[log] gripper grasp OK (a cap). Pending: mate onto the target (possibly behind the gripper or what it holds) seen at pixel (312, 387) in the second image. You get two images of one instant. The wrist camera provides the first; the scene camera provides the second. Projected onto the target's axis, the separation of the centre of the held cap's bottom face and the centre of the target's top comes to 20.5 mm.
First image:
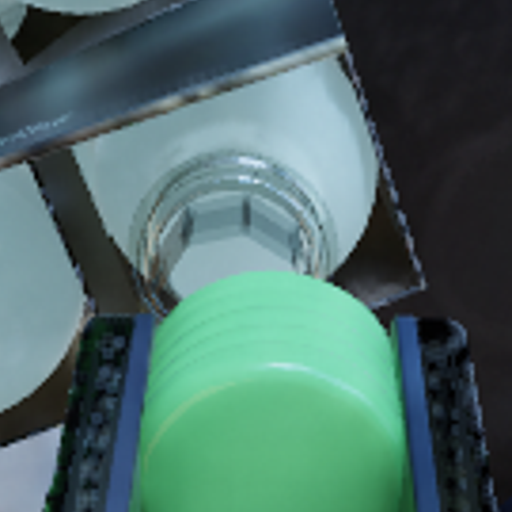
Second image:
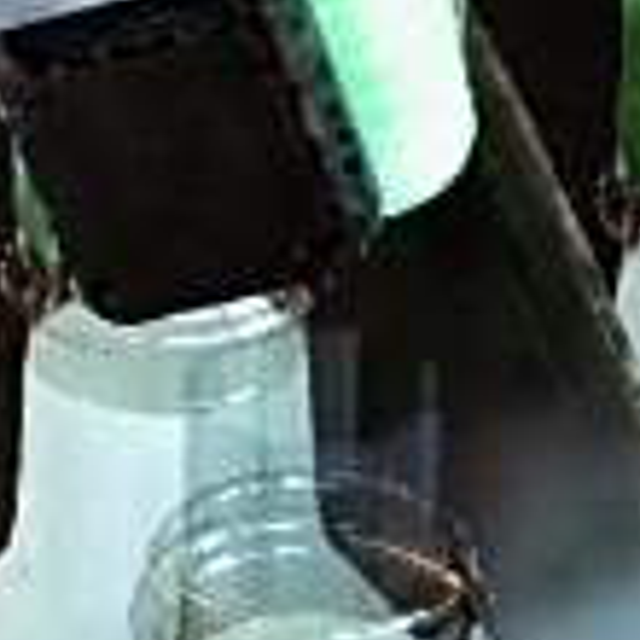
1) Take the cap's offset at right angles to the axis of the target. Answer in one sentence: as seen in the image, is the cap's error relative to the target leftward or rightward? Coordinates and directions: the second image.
Its error is leftward.

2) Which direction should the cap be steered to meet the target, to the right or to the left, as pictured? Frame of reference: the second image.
It should be steered to the right.

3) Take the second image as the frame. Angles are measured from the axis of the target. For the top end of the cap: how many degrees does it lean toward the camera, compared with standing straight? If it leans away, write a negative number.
-3°

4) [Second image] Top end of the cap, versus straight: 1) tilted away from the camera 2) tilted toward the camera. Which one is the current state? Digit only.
1

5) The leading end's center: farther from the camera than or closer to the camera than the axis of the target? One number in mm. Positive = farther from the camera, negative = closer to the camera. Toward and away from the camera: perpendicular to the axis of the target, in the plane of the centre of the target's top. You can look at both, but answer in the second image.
-4
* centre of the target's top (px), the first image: [231, 306]
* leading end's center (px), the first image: [270, 377]
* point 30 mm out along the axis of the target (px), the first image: [225, 415]
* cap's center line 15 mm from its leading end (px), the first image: [269, 469]
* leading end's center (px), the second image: [301, 168]
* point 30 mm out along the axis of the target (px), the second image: [315, 24]
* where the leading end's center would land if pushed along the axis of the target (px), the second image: [299, 415]
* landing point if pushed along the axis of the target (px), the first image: [268, 308]

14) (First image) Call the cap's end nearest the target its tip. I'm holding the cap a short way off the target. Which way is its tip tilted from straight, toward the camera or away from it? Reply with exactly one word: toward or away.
toward

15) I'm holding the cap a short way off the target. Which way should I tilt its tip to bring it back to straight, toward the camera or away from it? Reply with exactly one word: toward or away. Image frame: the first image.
away
